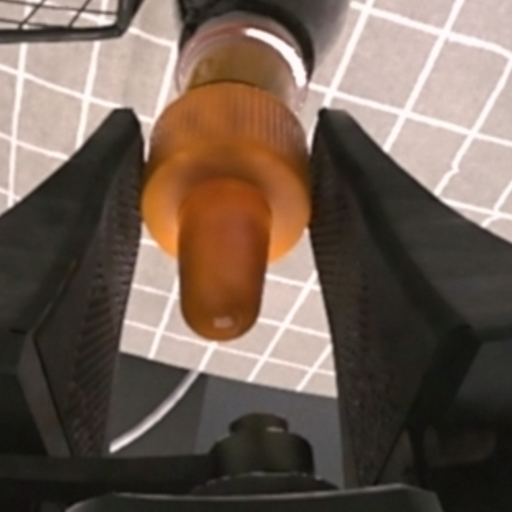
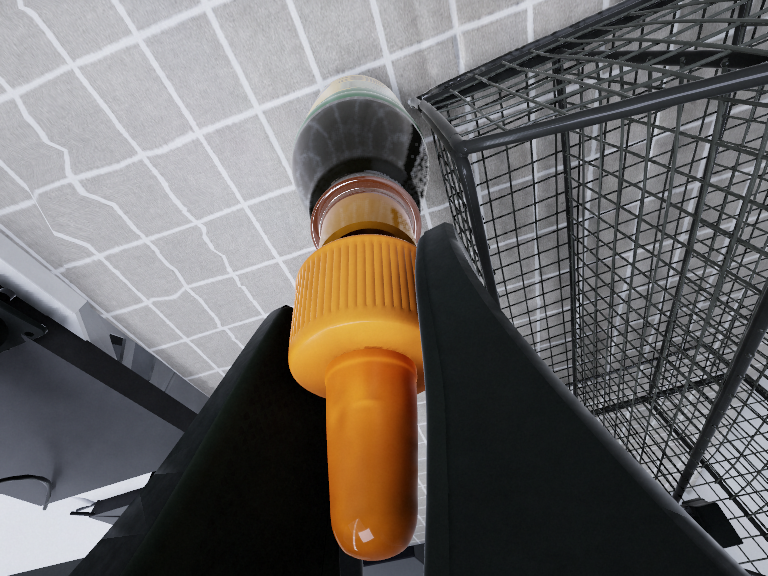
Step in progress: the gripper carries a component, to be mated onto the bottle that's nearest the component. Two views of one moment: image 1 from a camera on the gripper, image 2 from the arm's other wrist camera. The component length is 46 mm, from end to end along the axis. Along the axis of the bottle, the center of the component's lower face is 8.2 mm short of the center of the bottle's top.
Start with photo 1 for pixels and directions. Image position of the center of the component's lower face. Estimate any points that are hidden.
(228, 153)

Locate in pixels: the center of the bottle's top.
(230, 129)

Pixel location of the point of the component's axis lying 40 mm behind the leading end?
(218, 299)

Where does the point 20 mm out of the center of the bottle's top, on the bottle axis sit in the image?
(216, 193)

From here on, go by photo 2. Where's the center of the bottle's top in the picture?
(369, 268)

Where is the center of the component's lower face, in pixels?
(369, 290)

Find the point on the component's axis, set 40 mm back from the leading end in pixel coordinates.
(375, 502)

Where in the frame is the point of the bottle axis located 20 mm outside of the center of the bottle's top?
(373, 326)

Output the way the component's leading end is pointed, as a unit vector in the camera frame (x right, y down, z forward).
[-0.05, -0.72, 0.69]

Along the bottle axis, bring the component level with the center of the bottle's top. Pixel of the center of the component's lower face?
(367, 269)

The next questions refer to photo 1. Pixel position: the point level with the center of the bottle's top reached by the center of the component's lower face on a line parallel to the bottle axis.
(233, 129)

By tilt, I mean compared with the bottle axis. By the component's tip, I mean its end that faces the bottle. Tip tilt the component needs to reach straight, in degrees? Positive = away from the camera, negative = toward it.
-7°

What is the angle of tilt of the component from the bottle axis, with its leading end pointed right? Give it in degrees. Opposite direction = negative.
-5

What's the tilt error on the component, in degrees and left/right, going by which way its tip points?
5° left

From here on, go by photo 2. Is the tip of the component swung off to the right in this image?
Yes.

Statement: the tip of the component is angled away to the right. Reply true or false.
true
